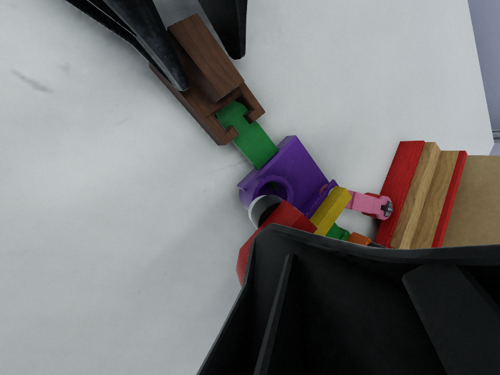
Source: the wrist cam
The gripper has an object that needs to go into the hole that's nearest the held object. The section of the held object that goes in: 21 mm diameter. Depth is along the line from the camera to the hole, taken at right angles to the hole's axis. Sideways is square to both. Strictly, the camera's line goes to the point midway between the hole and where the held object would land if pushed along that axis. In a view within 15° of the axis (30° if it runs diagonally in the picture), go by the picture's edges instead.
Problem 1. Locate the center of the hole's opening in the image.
(274, 198)

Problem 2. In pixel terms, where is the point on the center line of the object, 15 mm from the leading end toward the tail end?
(270, 217)

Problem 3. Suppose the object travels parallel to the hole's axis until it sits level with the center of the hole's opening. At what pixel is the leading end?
(260, 207)

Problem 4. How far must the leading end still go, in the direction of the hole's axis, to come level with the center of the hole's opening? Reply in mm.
3.6 mm

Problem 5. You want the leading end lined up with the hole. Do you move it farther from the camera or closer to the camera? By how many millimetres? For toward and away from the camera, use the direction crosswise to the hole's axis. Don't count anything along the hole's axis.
6.5 mm farther

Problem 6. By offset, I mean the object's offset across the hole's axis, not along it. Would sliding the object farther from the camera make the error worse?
No

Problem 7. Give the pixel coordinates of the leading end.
(262, 209)

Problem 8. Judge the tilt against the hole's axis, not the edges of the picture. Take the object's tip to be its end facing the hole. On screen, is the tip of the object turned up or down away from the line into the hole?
up

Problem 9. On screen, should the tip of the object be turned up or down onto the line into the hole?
down

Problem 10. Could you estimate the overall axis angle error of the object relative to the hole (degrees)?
9
